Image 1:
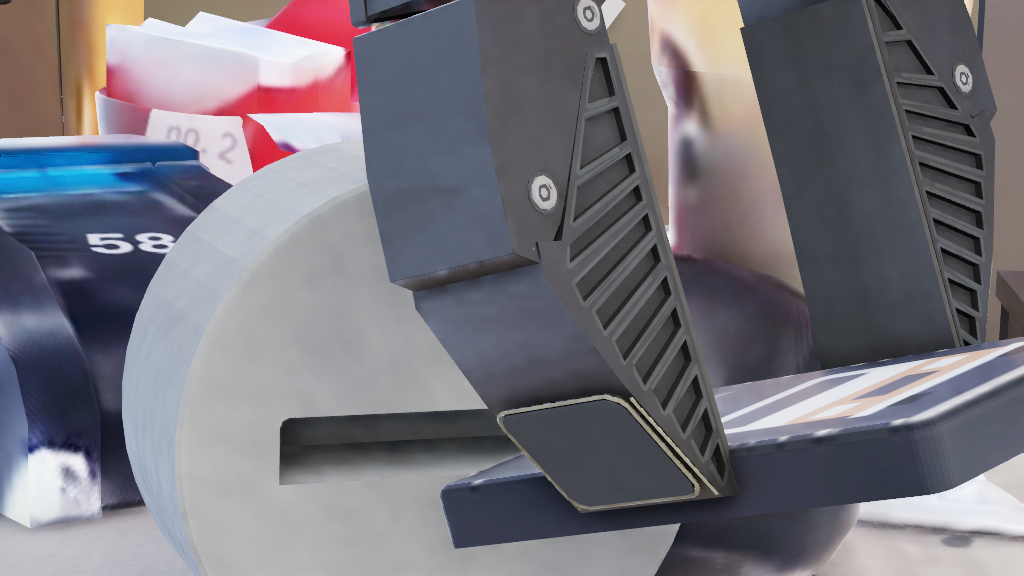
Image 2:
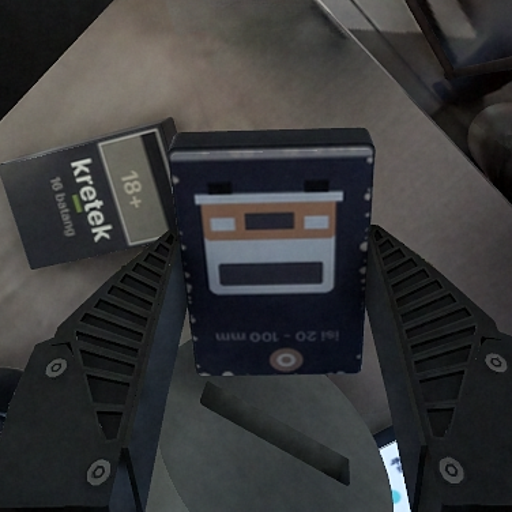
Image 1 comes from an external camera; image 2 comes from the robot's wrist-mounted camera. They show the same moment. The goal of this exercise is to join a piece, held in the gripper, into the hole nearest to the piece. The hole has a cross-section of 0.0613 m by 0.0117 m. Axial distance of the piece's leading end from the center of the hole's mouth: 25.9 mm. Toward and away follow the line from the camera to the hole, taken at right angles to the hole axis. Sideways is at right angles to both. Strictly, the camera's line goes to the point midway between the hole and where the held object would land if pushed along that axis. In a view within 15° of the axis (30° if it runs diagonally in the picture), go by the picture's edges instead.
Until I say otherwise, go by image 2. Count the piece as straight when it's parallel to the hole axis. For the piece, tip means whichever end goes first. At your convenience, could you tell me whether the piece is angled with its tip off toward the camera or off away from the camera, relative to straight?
Away

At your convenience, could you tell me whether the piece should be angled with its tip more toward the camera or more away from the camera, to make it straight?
Toward

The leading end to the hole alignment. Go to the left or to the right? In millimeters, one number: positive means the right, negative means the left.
+10.3

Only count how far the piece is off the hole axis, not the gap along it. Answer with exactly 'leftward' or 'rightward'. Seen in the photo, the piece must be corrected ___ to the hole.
rightward

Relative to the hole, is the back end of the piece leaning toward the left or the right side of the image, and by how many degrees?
Toward the left side, 19 degrees

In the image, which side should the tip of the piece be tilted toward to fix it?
Left

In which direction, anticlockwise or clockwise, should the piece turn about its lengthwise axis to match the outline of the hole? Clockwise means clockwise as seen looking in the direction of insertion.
clockwise

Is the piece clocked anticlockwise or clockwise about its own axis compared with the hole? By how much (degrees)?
anticlockwise, 11°
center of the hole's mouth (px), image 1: [450, 442]
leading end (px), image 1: [562, 468]
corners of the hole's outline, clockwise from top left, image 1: [280, 418], [613, 402], [610, 465], [279, 485]
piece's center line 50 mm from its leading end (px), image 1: [796, 434]
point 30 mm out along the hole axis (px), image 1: [509, 483]
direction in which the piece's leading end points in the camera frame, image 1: [-0.69, 0.16, 0.71]
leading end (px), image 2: [278, 364]
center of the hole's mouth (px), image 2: [275, 431]
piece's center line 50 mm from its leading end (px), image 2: [274, 258]
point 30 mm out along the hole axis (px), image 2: [310, 368]
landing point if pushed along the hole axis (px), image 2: [248, 419]
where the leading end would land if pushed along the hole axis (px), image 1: [508, 434]
